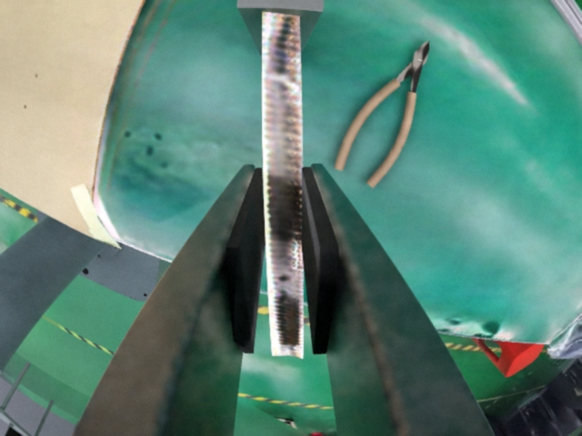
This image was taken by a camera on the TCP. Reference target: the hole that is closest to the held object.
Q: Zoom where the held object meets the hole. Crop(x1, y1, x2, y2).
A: crop(190, 0, 370, 180)
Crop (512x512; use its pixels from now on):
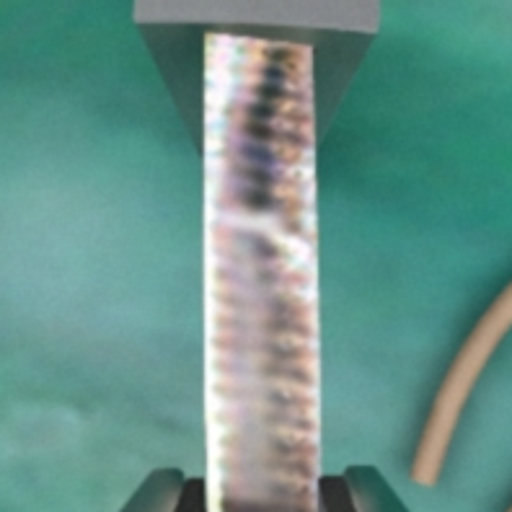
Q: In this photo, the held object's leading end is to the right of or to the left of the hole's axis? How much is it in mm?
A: 0 mm
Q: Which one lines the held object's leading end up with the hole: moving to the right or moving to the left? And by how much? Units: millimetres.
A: 0 mm
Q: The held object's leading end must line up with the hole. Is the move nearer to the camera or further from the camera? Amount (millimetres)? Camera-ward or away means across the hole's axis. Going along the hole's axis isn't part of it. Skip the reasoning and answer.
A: further, 8 mm
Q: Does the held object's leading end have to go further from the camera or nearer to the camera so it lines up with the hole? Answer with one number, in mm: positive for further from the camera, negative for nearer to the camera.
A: 8
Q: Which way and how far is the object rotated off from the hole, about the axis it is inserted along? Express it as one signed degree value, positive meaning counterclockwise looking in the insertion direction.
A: -5°
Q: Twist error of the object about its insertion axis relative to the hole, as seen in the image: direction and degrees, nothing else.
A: clockwise 5°
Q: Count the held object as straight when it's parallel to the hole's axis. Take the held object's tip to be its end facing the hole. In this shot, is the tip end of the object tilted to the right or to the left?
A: It's tilted to the left.
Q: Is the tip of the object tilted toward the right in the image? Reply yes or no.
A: no
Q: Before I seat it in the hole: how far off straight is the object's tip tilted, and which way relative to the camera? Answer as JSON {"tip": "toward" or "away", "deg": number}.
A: {"tip": "away", "deg": 6}
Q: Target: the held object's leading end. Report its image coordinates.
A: (257, 40)
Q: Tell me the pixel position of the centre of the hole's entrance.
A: (260, 51)
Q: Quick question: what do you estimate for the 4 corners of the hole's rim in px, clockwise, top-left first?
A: (205, 43), (316, 48), (313, 60), (207, 55)
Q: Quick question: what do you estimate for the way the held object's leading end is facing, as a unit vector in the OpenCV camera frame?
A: [0.00, -0.94, -0.34]
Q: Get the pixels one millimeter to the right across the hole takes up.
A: 8.1
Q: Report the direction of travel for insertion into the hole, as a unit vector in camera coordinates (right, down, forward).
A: [0.06, -0.90, -0.42]
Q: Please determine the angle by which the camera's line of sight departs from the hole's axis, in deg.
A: 73°
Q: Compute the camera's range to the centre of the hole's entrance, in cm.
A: 10.4 cm
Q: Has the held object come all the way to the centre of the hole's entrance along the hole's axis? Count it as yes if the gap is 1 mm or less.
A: yes
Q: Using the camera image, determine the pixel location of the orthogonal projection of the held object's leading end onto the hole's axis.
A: (260, 57)
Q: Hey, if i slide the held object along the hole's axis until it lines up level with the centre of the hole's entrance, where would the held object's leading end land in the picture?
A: (257, 33)
